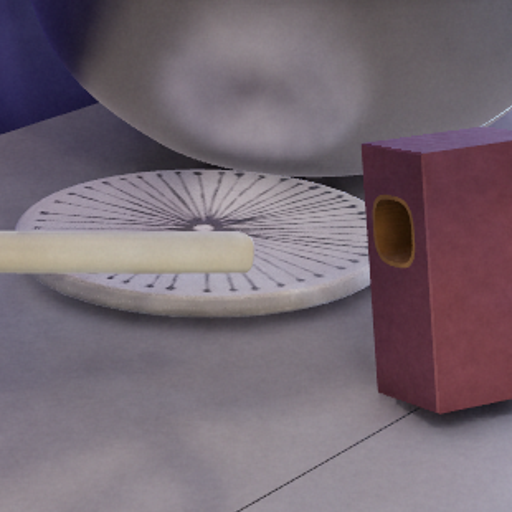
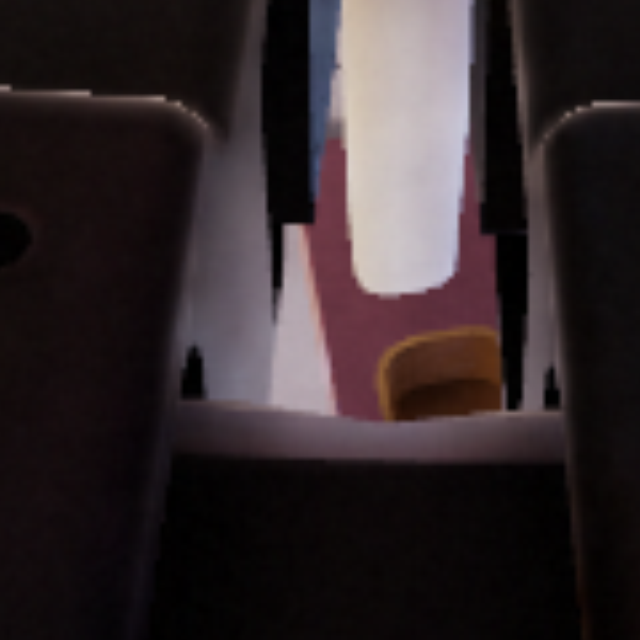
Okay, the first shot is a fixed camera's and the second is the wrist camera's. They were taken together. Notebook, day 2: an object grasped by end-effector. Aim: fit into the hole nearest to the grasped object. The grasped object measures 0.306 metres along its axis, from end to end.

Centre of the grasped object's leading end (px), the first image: x=245, y=252
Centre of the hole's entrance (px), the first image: x=393, y=231
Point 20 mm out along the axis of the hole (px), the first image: x=318, y=243
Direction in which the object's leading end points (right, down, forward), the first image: [0.86, -0.04, 0.52]
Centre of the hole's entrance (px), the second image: x=452, y=387
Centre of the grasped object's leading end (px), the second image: x=403, y=259
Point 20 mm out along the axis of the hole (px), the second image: x=454, y=320
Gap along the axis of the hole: 41.8 mm
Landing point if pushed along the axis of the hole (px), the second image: x=407, y=408
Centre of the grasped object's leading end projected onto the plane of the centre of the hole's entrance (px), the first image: x=406, y=226
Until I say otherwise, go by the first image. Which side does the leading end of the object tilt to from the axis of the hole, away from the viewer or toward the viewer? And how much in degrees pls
2° away
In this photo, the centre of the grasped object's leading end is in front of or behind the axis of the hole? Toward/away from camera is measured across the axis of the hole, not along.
In front
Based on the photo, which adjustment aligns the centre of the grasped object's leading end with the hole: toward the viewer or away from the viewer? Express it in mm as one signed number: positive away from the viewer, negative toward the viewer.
6.5
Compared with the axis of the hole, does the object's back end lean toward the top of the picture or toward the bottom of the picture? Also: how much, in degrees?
7° up
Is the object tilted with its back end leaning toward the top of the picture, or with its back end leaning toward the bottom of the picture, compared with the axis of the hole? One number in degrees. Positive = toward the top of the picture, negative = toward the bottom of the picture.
7
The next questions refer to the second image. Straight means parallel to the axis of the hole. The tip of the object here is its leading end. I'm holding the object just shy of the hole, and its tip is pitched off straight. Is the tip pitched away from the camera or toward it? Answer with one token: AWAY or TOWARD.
AWAY
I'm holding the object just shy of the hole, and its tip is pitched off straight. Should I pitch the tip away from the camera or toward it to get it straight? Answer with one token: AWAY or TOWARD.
TOWARD
